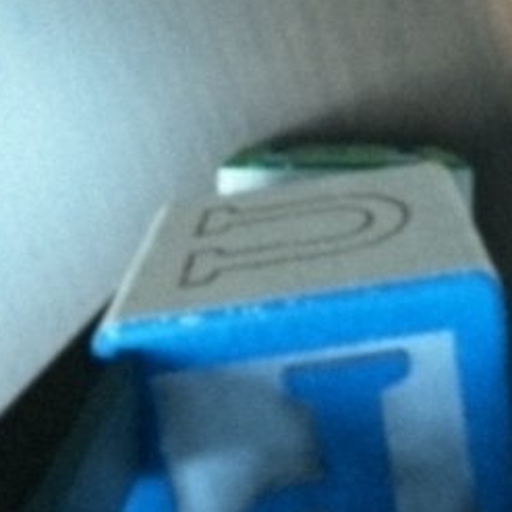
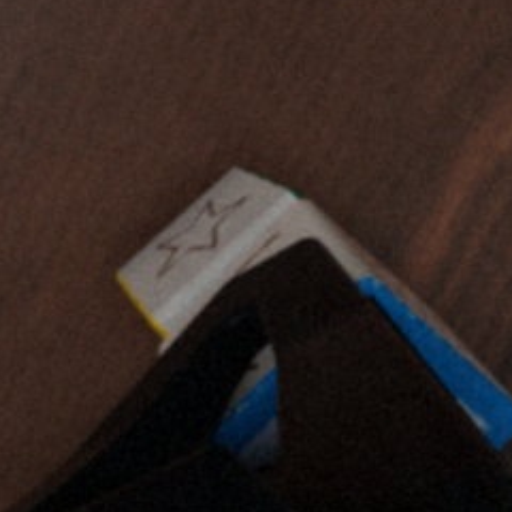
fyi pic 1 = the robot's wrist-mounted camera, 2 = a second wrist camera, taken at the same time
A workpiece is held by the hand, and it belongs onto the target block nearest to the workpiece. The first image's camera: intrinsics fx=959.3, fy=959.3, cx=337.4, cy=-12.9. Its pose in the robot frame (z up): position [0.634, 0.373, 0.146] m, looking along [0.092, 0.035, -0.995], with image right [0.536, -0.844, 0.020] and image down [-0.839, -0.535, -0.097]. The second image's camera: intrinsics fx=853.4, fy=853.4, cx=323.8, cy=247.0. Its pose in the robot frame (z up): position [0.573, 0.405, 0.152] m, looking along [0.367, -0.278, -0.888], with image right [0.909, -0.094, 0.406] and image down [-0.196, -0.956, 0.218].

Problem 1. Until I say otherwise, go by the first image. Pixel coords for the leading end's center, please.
(323, 317)

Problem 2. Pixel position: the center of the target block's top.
(345, 294)

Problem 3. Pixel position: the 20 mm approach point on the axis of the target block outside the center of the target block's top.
(351, 339)

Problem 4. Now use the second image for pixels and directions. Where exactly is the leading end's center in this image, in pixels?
(301, 332)

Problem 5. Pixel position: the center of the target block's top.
(282, 321)

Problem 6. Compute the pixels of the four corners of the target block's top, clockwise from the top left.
(148, 324), (297, 187), (400, 317), (268, 446)

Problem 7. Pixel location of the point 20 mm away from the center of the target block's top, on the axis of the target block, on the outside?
(334, 363)

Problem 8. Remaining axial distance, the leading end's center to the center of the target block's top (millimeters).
11.5 mm

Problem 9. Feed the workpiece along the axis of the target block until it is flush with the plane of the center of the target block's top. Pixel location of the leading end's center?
(273, 309)

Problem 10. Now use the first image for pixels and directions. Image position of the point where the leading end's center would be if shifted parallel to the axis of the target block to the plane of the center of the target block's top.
(323, 293)

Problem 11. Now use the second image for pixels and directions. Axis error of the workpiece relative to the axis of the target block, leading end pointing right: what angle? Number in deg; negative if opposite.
+9

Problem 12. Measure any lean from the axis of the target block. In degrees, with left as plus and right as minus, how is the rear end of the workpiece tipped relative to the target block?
+9°

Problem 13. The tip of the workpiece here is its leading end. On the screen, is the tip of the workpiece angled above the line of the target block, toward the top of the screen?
Yes

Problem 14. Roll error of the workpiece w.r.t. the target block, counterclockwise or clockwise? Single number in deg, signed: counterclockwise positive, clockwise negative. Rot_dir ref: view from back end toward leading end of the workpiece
+9

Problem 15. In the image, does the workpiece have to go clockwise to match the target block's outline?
Yes.

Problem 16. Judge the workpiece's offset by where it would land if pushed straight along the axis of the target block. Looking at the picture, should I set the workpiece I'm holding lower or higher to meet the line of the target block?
lower
